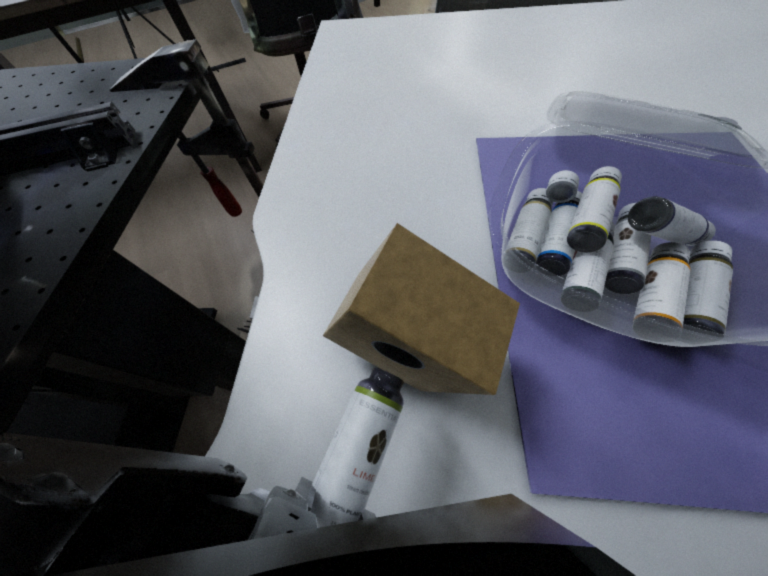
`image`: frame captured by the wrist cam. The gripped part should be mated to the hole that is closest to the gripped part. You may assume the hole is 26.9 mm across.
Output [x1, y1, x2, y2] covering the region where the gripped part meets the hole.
[230, 246, 560, 576]
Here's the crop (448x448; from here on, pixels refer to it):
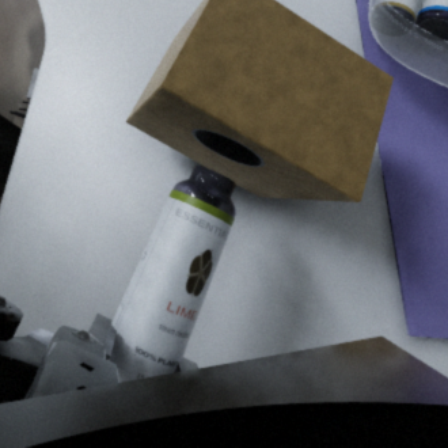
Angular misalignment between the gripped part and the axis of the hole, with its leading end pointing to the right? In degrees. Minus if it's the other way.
-1
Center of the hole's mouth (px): (227,148)
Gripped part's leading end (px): (215,175)
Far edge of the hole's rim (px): (223,156)
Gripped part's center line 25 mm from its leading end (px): (185,247)
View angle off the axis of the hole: 76°
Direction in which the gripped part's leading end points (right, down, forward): [0.40, -0.82, 0.41]
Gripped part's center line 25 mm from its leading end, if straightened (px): (183,246)
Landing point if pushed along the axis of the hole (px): (227,147)
